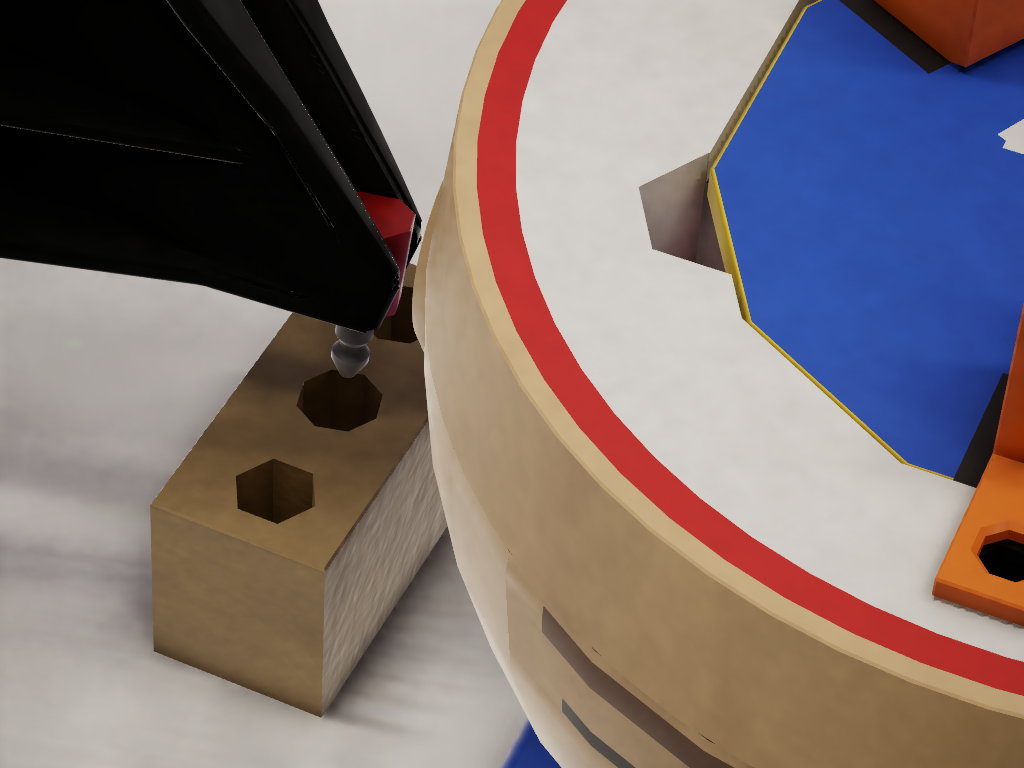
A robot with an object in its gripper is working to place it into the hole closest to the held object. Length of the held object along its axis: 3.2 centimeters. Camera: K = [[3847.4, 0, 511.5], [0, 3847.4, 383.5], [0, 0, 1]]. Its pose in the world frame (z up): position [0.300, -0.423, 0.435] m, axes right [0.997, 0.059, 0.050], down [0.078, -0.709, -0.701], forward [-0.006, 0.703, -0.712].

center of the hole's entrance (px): (339, 400)

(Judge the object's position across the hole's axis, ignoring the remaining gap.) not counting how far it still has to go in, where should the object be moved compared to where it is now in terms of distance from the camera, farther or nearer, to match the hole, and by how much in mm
farther, 5.8 mm

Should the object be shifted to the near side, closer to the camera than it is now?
No

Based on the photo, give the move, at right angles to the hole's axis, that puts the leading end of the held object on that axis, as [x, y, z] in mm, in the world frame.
[-1.4, 5.8, 0.0]
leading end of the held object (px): (346, 374)

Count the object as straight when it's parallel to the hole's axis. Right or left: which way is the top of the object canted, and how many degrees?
Right, 7 degrees

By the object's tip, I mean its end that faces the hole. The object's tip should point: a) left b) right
b

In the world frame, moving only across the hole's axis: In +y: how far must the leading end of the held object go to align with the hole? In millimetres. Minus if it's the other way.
5.8

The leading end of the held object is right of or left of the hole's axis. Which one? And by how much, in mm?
right, 1.0 mm

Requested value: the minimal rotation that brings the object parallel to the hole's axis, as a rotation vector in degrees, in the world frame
[8, -6, 0]
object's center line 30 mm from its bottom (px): (373, 220)

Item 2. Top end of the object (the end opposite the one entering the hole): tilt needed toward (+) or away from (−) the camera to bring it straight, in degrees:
8°
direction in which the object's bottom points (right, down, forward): [-0.16, 0.78, 0.60]
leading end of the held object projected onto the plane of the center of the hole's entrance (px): (345, 426)
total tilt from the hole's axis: 10 deg
